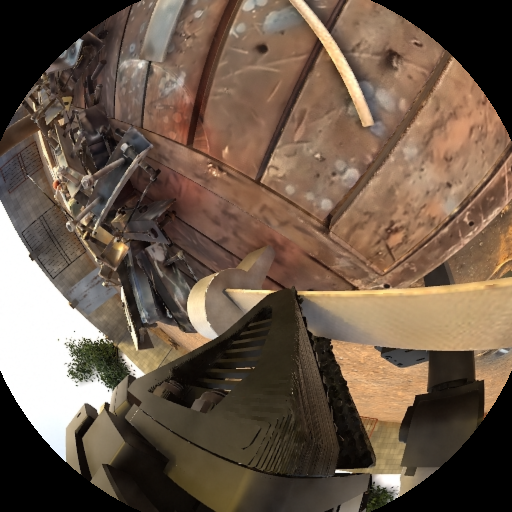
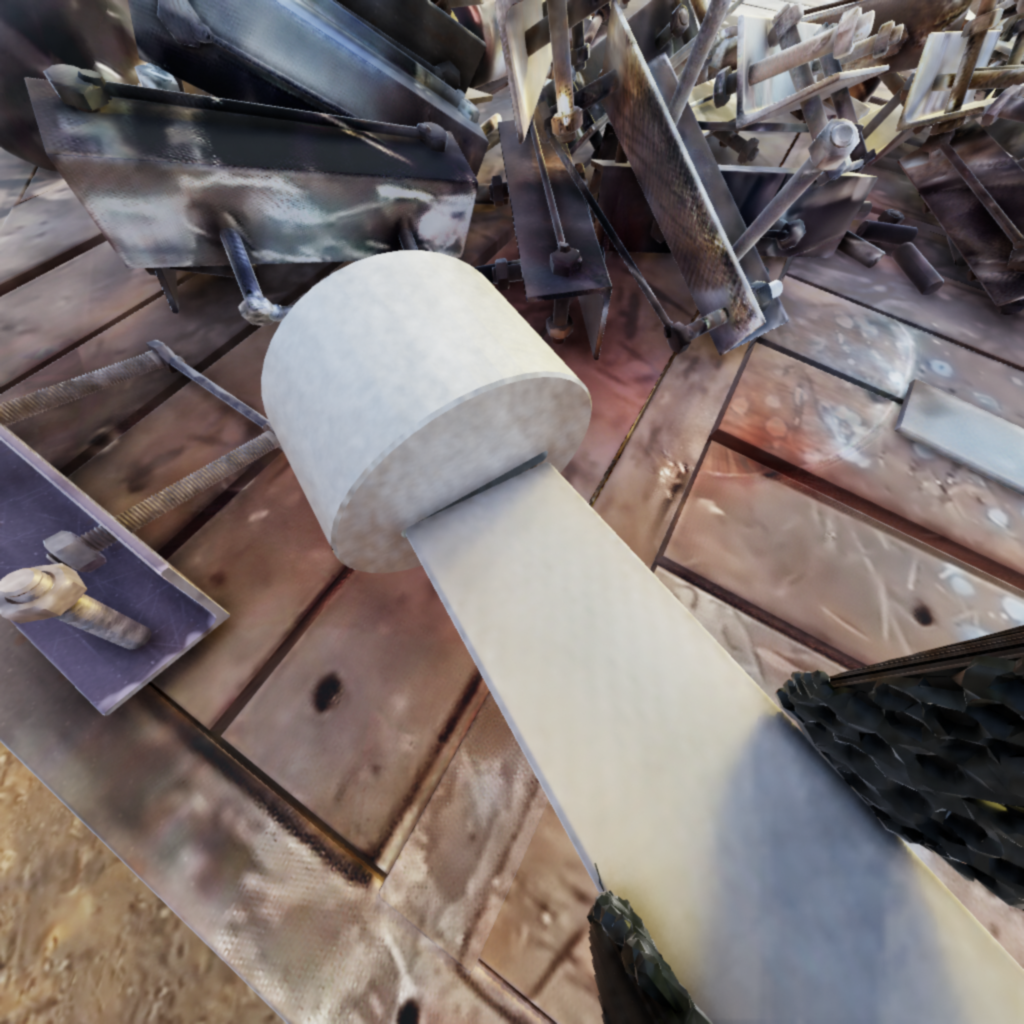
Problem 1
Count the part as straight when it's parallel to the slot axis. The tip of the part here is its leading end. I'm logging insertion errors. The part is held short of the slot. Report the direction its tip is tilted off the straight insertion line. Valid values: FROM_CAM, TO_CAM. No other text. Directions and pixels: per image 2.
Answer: FROM_CAM

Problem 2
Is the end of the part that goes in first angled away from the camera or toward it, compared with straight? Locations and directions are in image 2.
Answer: away

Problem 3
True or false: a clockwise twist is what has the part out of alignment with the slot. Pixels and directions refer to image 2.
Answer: True

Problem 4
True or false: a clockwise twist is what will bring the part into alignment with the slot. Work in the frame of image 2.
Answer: False
